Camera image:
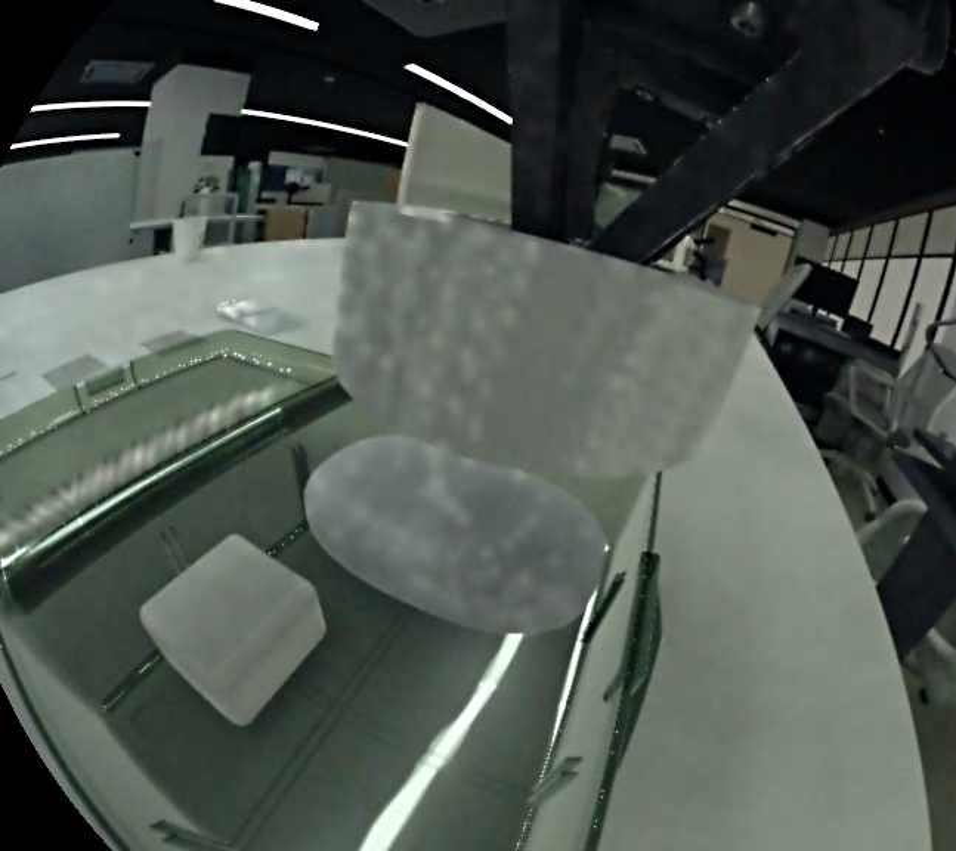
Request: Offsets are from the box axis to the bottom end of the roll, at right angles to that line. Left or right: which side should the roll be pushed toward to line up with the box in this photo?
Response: left
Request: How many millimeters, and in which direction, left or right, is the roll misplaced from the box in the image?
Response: 26 mm, right
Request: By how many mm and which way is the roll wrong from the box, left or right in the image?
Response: 26 mm right
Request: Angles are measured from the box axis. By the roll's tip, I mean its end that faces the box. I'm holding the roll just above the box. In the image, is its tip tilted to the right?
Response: No
